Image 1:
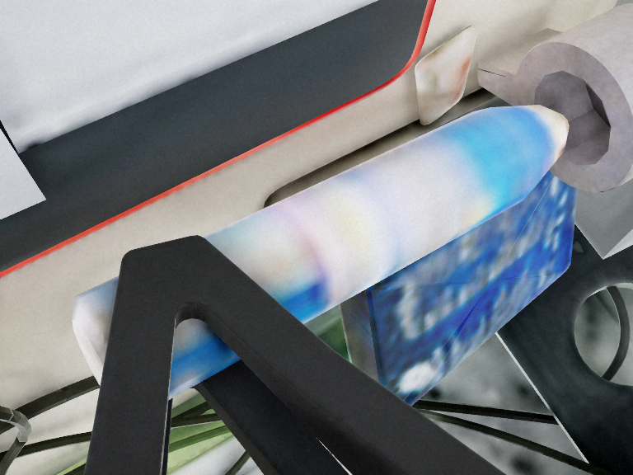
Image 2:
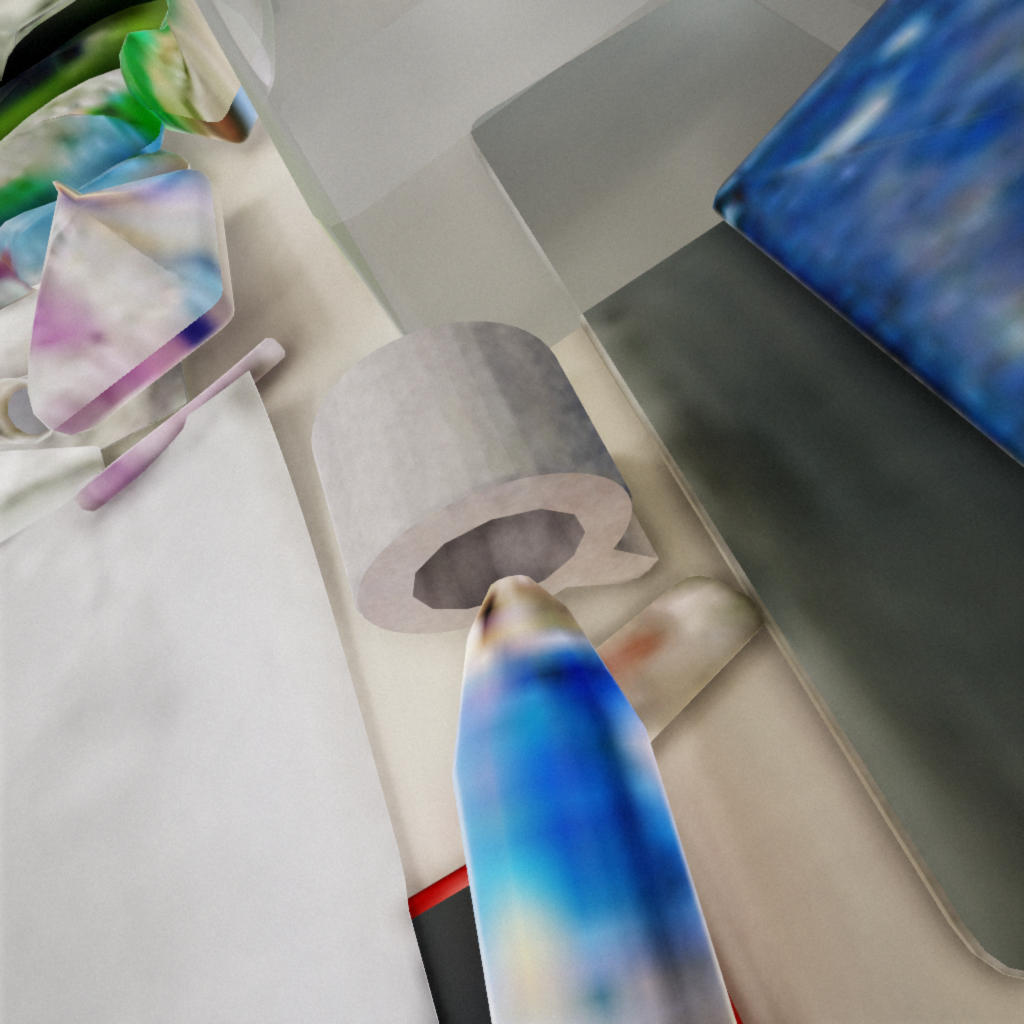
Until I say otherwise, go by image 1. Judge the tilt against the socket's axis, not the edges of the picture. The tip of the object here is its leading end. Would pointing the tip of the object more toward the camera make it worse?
No
